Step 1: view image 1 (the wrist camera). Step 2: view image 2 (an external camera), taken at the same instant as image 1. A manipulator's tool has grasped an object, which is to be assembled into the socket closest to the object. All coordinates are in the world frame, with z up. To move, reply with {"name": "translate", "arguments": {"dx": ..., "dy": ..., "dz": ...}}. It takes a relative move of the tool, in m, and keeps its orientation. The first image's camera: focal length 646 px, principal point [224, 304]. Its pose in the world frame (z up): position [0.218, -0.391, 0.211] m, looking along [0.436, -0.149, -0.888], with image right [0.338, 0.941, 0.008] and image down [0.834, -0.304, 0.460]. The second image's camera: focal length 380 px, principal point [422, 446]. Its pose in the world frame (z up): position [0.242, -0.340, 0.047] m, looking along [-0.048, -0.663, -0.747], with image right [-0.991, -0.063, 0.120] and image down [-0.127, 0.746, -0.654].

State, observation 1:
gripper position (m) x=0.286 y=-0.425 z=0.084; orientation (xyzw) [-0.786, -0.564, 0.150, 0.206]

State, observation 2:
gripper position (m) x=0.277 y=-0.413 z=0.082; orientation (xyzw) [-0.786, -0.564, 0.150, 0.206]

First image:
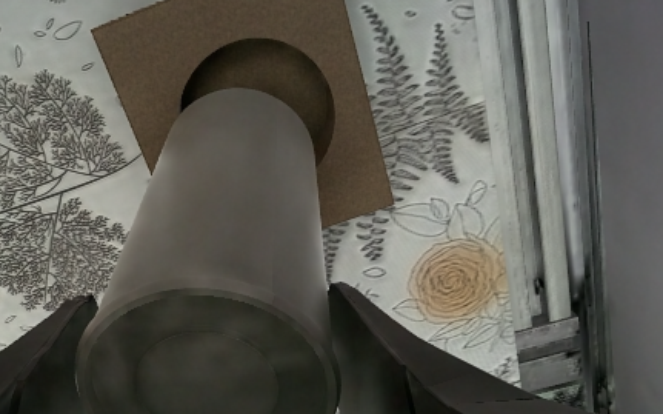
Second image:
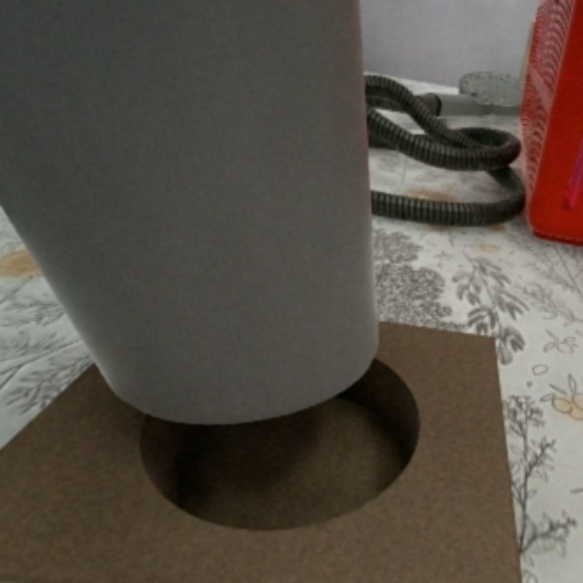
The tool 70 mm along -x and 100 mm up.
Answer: {"name": "translate", "arguments": {"dx": -0.070, "dy": 0.000, "dz": 0.100}}
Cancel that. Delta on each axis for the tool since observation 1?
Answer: x=-0.009 y=0.012 z=-0.002
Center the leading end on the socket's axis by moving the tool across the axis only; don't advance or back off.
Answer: {"name": "translate", "arguments": {"dx": -0.009, "dy": 0.009, "dz": 0.000}}
